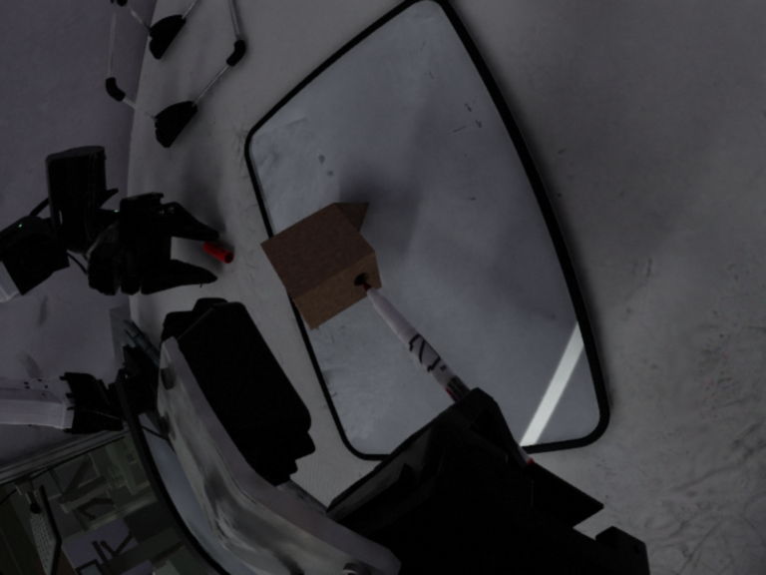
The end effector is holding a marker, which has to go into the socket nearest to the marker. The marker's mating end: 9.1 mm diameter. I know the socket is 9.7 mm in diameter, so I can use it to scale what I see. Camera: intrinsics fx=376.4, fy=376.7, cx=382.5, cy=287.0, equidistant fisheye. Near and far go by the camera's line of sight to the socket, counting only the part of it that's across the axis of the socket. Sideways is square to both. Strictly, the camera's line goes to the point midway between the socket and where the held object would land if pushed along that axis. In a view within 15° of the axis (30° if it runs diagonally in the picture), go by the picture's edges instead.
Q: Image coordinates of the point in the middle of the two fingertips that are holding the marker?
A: (476, 407)

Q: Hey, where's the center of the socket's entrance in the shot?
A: (361, 279)

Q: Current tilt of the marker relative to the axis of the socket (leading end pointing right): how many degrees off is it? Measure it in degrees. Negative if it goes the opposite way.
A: -2

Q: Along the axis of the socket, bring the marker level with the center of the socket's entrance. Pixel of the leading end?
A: (361, 280)

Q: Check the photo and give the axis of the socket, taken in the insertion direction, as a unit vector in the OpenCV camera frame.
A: [-0.55, -0.67, 0.50]

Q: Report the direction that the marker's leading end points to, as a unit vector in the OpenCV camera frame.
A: [-0.60, -0.67, 0.45]

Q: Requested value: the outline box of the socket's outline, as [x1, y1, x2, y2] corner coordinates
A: [353, 272, 369, 285]

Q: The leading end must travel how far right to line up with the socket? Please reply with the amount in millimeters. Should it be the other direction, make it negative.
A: +0.5

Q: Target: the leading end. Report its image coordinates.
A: (363, 282)

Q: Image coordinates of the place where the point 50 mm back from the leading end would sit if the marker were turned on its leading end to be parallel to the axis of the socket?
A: (418, 353)

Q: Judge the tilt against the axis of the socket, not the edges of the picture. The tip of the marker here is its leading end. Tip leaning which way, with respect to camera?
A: Toward the camera.

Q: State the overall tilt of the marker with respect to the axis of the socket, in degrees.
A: 4°
